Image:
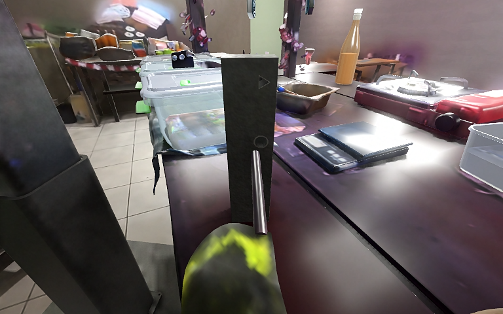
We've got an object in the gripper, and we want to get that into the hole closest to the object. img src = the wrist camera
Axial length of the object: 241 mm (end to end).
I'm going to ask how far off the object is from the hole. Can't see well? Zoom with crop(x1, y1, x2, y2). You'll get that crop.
crop(210, 120, 310, 220)
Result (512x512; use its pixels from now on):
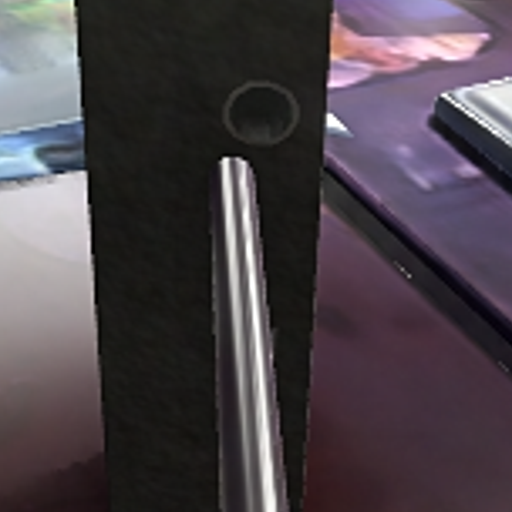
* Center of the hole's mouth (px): (261, 114)
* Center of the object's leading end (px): (231, 175)
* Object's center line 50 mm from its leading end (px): (253, 354)
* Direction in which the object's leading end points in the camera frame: [-0.05, -0.52, 0.85]
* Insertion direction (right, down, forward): [-0.03, -0.51, 0.86]
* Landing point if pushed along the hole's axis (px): (226, 129)
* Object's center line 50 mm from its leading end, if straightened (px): (248, 351)
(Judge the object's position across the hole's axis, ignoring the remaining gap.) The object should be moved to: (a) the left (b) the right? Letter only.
b
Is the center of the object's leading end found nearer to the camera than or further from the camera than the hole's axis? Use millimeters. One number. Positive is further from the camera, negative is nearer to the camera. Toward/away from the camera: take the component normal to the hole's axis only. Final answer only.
+2.3
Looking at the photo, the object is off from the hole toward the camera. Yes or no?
No
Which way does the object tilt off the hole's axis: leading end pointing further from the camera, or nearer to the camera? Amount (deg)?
Nearer, 1°
